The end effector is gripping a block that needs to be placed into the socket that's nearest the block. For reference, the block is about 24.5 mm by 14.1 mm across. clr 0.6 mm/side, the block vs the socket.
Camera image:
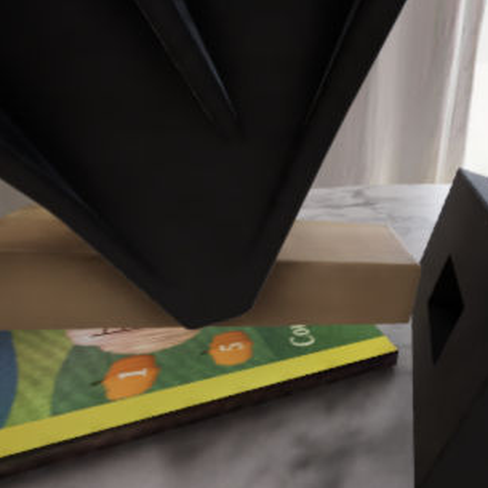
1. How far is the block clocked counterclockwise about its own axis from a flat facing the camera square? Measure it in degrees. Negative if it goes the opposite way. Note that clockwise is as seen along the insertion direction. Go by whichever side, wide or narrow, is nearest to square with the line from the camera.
-25.9
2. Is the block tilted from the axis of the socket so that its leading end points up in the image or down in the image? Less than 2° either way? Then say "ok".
Up
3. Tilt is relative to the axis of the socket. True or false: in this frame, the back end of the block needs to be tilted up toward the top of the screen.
True
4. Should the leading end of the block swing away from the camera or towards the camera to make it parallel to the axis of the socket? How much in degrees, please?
13.2° towards
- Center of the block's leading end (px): [399, 270]
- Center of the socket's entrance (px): [442, 304]
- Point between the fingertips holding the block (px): [232, 271]
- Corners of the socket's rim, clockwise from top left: [449, 252], [464, 307], [433, 368], [427, 302]
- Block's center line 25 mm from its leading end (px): [289, 267]
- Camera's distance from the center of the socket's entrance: 8.1 cm
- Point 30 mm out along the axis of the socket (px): [313, 264]
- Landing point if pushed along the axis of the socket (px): [444, 284]
